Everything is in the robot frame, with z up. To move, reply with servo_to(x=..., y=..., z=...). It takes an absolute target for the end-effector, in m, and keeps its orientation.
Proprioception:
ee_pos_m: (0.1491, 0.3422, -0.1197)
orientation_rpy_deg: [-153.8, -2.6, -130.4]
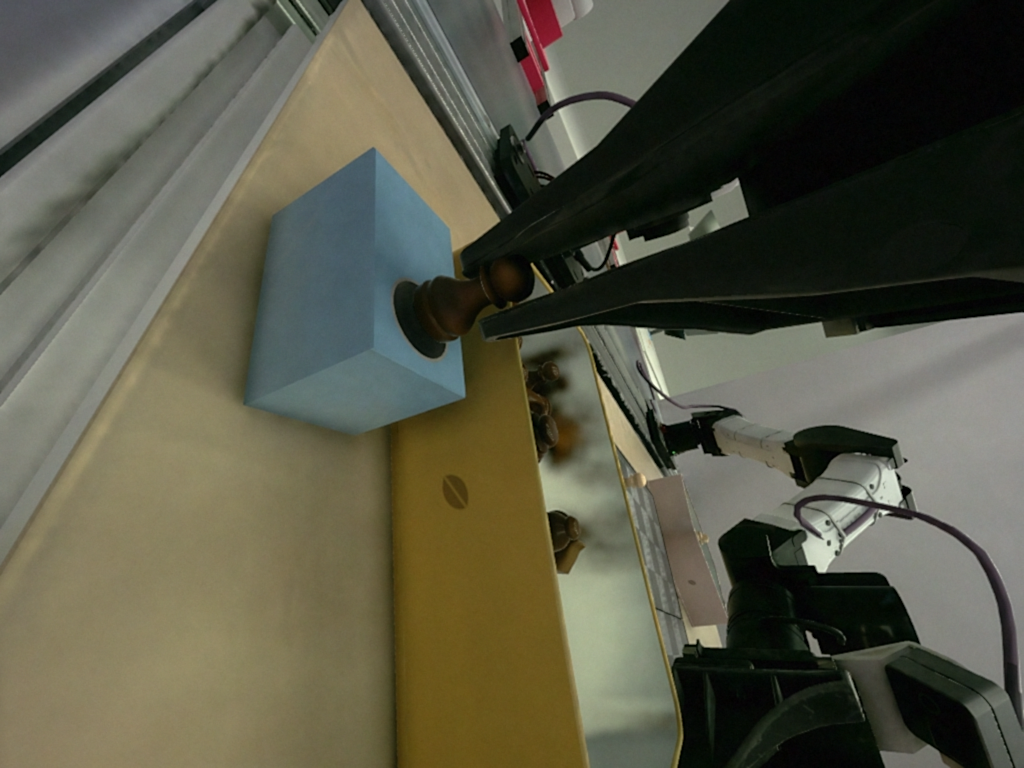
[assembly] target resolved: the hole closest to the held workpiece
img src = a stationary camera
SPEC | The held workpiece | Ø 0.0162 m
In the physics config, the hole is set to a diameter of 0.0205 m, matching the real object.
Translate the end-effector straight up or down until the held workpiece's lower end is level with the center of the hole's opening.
servo_to(x=0.1491, y=0.3422, z=-0.1214)
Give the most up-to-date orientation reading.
[-153.8, -2.6, -130.4]
